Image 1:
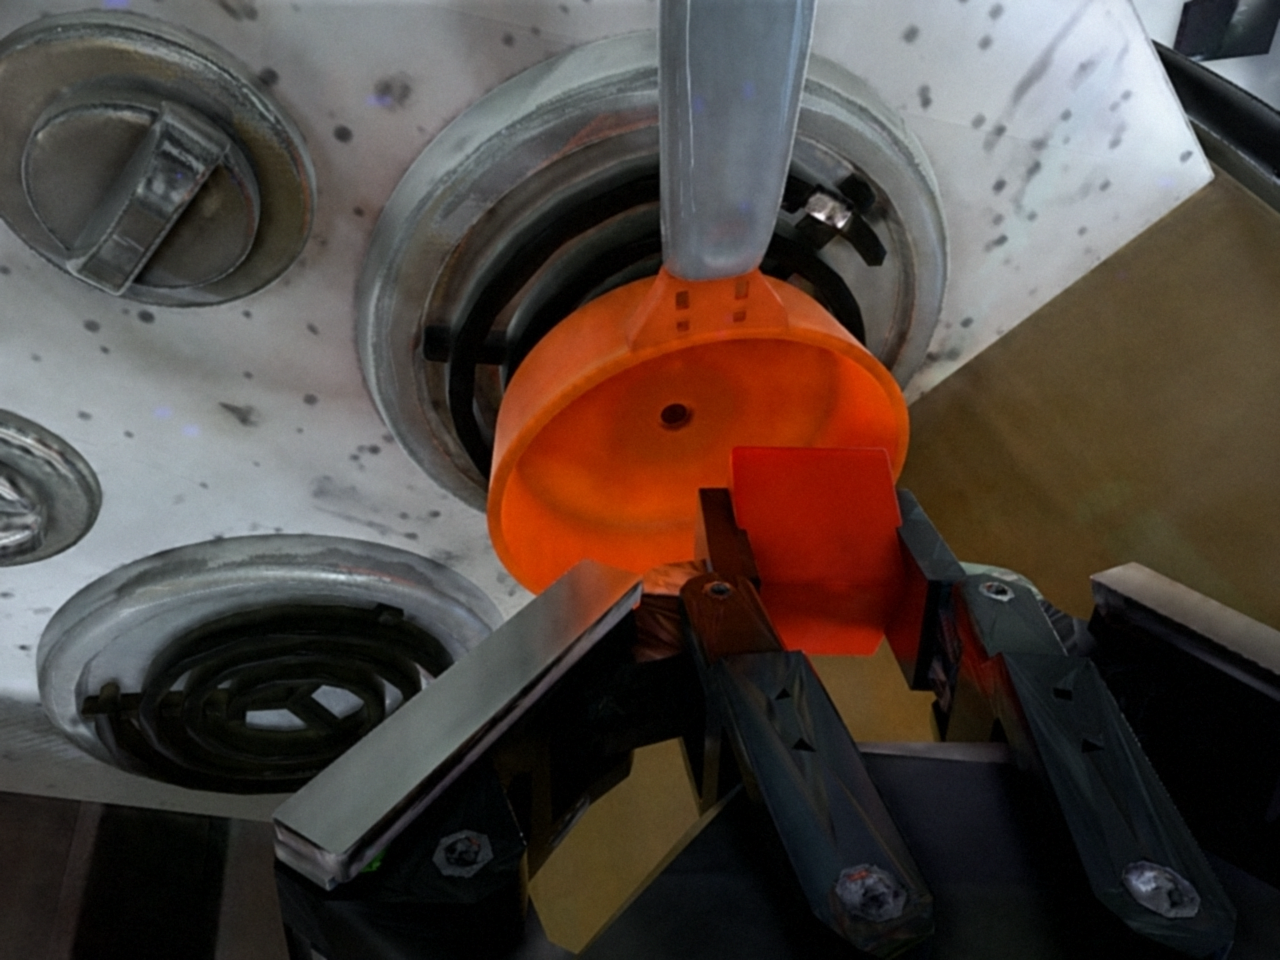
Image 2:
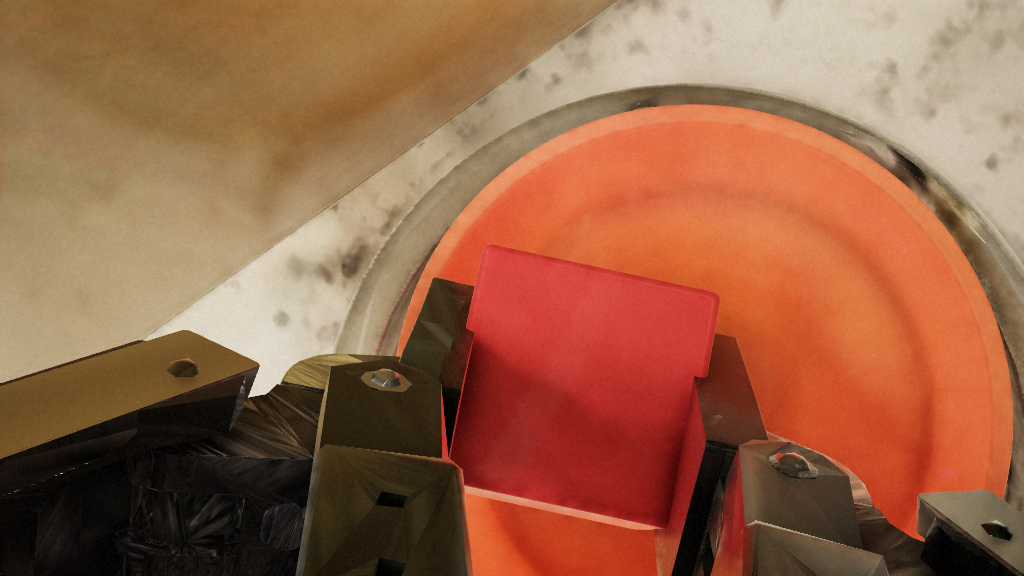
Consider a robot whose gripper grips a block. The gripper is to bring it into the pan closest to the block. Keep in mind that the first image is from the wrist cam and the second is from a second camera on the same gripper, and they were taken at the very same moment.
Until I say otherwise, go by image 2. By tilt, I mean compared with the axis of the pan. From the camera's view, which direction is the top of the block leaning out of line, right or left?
Right

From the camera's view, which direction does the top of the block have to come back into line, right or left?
Left

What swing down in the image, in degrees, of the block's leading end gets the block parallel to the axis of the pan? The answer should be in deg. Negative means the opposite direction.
-3

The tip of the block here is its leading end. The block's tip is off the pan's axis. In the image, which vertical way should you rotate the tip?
Up

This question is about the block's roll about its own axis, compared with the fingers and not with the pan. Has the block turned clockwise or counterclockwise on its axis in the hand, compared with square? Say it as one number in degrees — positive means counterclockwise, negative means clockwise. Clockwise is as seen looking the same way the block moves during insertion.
0

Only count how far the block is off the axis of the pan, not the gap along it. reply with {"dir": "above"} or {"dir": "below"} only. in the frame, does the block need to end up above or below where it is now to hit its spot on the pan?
{"dir": "above"}

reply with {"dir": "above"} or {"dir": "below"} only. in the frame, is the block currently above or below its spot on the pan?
{"dir": "below"}
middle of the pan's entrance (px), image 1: (704, 496)
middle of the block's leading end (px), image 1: (796, 489)
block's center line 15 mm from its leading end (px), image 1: (804, 552)
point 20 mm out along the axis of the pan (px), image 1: (731, 573)
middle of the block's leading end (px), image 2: (558, 407)
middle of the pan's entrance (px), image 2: (686, 401)
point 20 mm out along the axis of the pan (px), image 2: (681, 393)
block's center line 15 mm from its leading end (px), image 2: (568, 396)
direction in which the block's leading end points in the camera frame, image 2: [-0.05, 0.20, 0.98]
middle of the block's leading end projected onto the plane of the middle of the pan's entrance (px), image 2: (563, 409)
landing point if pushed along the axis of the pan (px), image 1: (787, 468)
